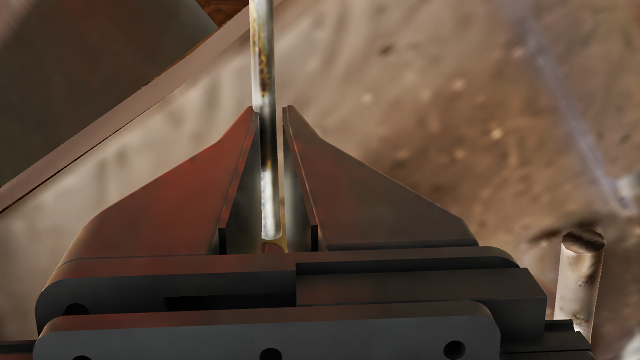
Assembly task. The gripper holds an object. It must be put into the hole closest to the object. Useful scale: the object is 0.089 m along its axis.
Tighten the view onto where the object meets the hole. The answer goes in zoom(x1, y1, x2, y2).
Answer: zoom(190, 120, 360, 290)
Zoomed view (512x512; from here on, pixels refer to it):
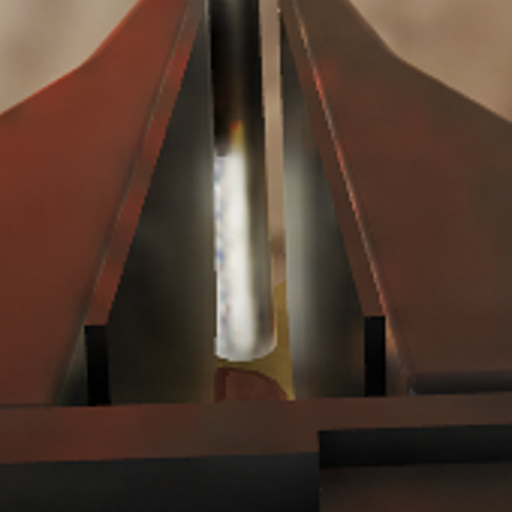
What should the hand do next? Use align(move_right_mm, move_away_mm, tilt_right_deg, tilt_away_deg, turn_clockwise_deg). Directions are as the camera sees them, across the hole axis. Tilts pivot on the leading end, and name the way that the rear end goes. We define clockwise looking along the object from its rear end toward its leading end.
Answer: align(0.4, -5.1, 8, -2, 0)
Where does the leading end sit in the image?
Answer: (241, 342)
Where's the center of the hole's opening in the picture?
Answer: (239, 395)
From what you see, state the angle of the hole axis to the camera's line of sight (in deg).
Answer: 53°
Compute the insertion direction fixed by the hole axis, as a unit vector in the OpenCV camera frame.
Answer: [-0.14, 0.84, 0.52]
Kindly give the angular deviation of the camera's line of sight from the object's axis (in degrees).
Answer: 57°
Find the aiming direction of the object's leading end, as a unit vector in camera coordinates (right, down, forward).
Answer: [0.00, 0.87, 0.49]
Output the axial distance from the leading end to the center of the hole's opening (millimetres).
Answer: 1.4 mm
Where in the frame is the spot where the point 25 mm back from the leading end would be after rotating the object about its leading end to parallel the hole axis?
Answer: (277, 75)
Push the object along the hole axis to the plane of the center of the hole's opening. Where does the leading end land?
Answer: (239, 356)
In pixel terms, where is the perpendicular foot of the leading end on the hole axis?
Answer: (241, 380)
